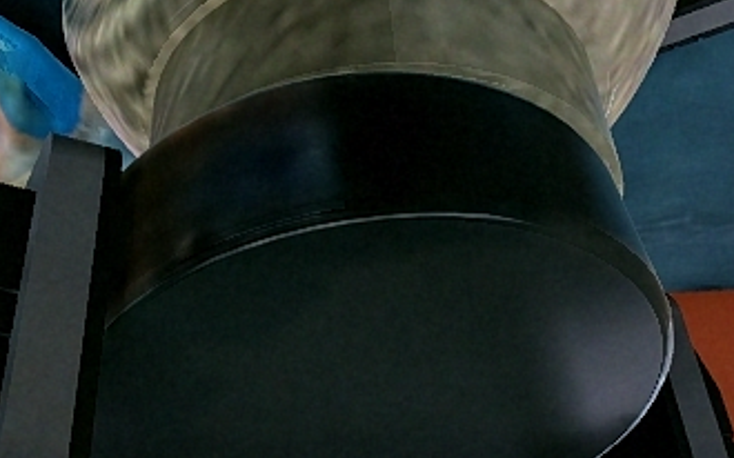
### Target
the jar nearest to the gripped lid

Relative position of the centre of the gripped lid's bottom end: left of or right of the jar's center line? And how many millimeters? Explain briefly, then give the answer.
Leading end at (349, 273), jar at (380, 234)
Gap along the axis ≈ 4.5 mm
Pushed straight on, it lands at (347, 240)
Its miss has a component of 33.5 px left
Scale that way ≈ 8.67 px/mm
Offset = 33.5 / 8.67 = 3.9 mm
=> left, 3.9 mm

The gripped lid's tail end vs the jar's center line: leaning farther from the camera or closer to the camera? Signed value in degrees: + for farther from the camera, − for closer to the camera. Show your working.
If it were straight, the gripped lid would be seen about 58° from end-on
It's seen about 52° from end-on
Its tail end leans 58 - 52 = 6° closer to the camera, so its leading end points farther from the camera
=> -6

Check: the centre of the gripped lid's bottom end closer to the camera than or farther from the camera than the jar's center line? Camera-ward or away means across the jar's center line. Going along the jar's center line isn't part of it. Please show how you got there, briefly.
Leading end at (349, 273), jar at (380, 234)
Gap along the axis ≈ 4.5 mm
Pushed straight on, it lands at (347, 240)
Its miss has a component of 3.6 px farther from the camera
Scale that way ≈ 4.82 px/mm
Offset = 3.6 / 4.82 = 0.7 mm
=> farther

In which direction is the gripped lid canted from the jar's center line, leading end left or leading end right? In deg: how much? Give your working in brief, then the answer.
Leading end at (349, 273)
10 mm back along its center line: (361, 347)
If it were straight, that would be at (354, 353)
The difference has a component of 8.2 px right
At about 9.43 px/mm, that's 8.2 / 9.43 = 0.9 mm
Its tail end leans asin(0.9 / 10) = 5° that way, so its leading end points left
=> left, 5 degrees
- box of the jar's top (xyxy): [141, 71, 623, 346]
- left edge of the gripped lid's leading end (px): (84, 308)
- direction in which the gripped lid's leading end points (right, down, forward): [-0.08, -0.69, 0.72]
